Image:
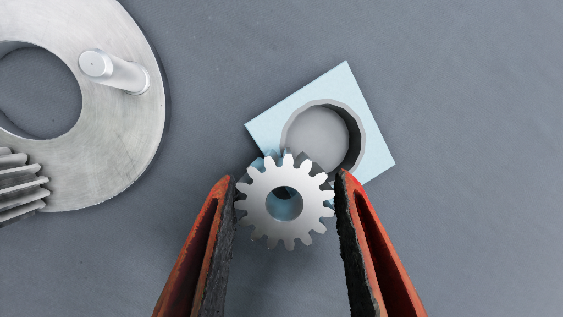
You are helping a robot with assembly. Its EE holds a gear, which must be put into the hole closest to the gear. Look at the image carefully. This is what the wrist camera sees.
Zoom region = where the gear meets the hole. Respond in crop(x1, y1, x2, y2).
crop(150, 60, 390, 300)
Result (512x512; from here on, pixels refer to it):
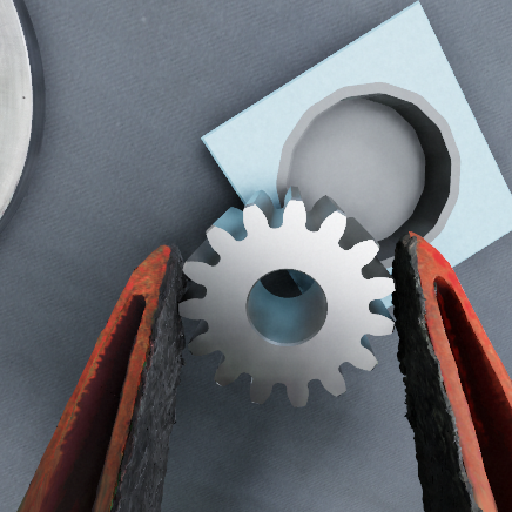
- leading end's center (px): (287, 269)
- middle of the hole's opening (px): (371, 181)
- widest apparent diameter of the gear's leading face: 166 px
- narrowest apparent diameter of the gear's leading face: 160 px
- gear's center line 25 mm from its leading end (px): (286, 307)
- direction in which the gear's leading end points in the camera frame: [0.02, -0.15, 0.99]
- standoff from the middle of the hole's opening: 6.3 mm
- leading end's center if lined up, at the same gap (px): (379, 183)
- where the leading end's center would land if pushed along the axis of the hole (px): (284, 261)
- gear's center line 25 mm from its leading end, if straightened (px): (303, 311)

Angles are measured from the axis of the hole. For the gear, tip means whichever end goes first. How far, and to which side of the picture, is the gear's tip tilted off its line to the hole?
7.4° to the right

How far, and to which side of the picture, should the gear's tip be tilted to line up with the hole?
7.4° to the left

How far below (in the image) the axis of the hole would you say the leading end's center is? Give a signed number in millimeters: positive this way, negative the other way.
21.5
